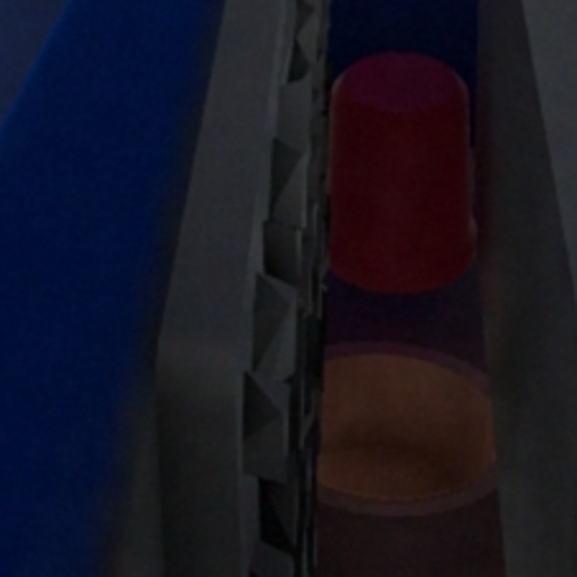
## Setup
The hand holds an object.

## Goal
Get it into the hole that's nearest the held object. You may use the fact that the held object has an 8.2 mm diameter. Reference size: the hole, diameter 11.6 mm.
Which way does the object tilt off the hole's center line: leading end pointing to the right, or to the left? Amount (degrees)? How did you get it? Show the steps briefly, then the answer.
Leading end at [398, 245]
10 mm back along its center line: [399, 81]
If it were straight, that would be at [411, 74]
The difference has a component of 11.5 px to the left
At about 19.9 px/mm, that's 11.5 / 19.9 = 0.6 mm
Its rear end leans asin(0.6 / 10) = 3° that way, so its leading end points to the right
So: 3° right

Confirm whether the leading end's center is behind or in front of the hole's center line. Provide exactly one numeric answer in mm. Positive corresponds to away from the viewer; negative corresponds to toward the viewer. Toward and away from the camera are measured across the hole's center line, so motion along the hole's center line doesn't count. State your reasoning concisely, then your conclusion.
Leading end at [398, 245], hole at [385, 422]
Gap along the axis ≈ 5.4 mm
Pushed straight in, it lands at [391, 332]
Its miss has a component of 90.1 px away from the viewer
Scale that way ≈ 11.44 px/mm
Offset = 90.1 / 11.44 = 7.9 mm
So: 7.9

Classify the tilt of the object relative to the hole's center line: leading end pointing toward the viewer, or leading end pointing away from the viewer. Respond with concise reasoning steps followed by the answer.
If it were straight, the object would be seen about 59° from end-on
It's seen about 54° from end-on
Its rear end leans 59 - 54 = 5° toward the viewer, so its leading end points away from the viewer
So: away
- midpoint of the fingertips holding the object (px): [399, 5]
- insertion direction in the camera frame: [-0.06, 0.92, 0.38]
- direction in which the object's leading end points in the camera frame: [0.00, 0.89, 0.45]
